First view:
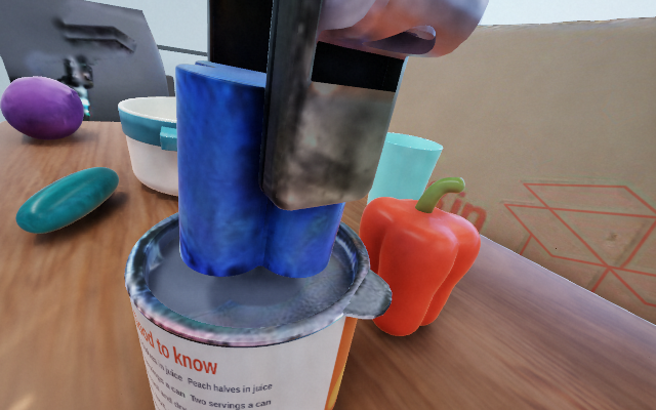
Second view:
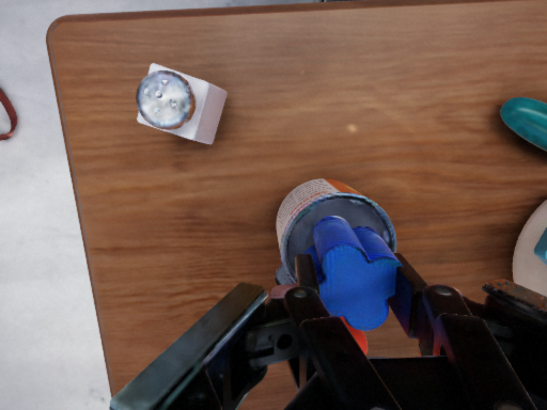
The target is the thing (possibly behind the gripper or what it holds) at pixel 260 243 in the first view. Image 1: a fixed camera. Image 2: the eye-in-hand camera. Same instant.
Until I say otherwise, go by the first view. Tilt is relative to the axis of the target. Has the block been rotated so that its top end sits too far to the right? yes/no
yes
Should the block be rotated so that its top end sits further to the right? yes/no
no
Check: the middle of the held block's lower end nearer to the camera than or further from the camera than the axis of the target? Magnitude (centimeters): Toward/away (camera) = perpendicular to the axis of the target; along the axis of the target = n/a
Nearer, 0.02 cm
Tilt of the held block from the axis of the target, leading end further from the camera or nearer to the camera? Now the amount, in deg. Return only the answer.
Further, 2 degrees
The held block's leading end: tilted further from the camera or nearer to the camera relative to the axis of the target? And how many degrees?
Further, 2 degrees
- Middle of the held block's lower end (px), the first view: (260, 232)
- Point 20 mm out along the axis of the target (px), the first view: (263, 179)
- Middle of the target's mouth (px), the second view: (339, 250)
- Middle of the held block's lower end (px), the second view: (340, 252)
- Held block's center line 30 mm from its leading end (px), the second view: (351, 278)
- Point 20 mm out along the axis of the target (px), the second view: (348, 263)
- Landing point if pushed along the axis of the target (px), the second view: (339, 249)
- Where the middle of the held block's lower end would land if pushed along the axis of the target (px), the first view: (259, 244)
